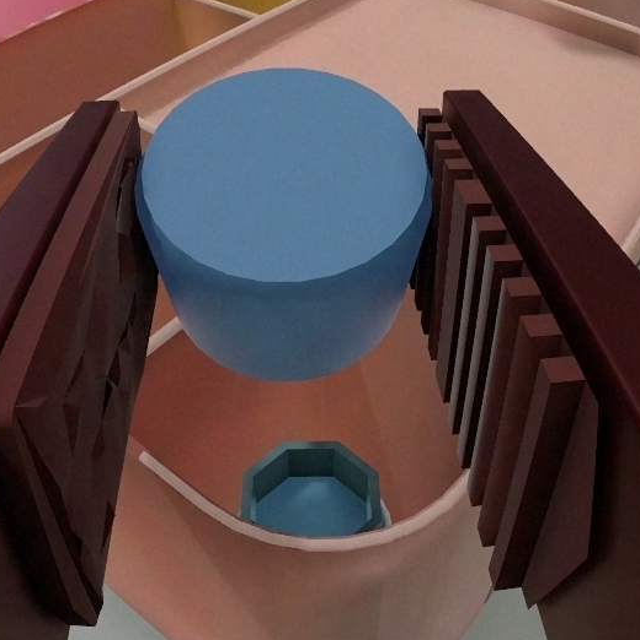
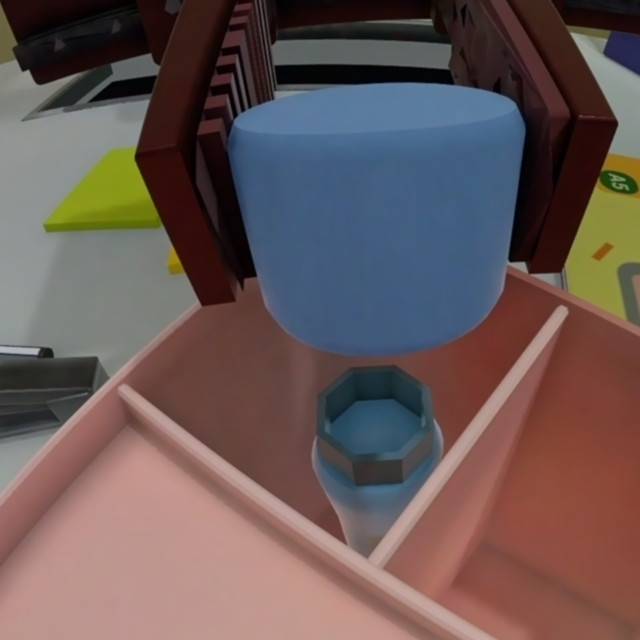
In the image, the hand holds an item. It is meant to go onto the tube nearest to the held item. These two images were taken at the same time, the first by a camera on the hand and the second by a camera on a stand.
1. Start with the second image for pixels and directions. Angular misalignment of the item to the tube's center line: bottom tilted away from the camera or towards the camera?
Towards
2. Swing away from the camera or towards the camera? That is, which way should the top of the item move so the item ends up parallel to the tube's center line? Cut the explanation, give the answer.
Towards
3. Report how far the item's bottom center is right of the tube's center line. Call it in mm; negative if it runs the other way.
2
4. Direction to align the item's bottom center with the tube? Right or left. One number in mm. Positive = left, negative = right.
2
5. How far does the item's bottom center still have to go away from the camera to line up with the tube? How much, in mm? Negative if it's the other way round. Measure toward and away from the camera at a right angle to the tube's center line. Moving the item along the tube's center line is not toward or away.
8
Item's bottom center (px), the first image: x=286, y=285
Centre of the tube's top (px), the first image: x=310, y=497
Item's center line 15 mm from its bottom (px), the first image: x=284, y=202
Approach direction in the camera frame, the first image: [0.01, 0.78, 0.62]
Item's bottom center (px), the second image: x=384, y=292
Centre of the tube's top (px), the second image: x=374, y=410
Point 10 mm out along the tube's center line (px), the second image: x=371, y=372
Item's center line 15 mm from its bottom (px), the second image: x=376, y=161
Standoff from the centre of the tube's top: 34 mm
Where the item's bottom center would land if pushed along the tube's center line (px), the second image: x=389, y=451
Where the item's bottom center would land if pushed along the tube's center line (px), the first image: x=296, y=449
